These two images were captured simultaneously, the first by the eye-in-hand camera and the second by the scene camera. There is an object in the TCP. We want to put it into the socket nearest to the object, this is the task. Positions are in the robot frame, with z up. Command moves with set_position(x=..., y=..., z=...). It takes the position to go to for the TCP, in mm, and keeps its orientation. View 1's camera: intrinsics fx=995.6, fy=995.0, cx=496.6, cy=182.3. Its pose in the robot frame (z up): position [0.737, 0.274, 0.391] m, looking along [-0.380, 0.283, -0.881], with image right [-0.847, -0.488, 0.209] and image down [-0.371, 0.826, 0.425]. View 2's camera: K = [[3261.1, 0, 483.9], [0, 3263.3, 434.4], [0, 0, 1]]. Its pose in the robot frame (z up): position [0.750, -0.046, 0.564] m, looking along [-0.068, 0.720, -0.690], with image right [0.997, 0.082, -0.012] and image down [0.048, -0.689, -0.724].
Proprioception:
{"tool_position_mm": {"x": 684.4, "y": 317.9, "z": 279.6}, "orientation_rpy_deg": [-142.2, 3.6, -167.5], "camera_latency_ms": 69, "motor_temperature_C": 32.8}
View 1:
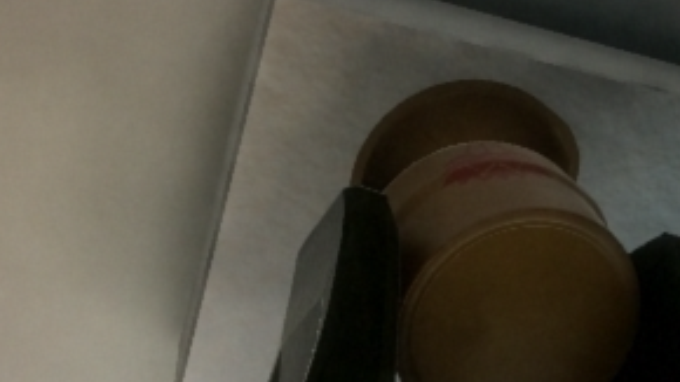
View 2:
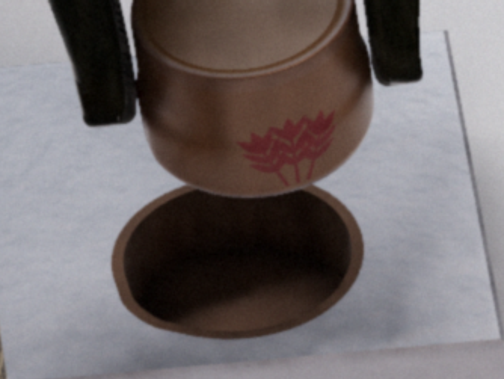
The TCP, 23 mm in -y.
set_position(x=684.4, y=294.9, z=279.6)
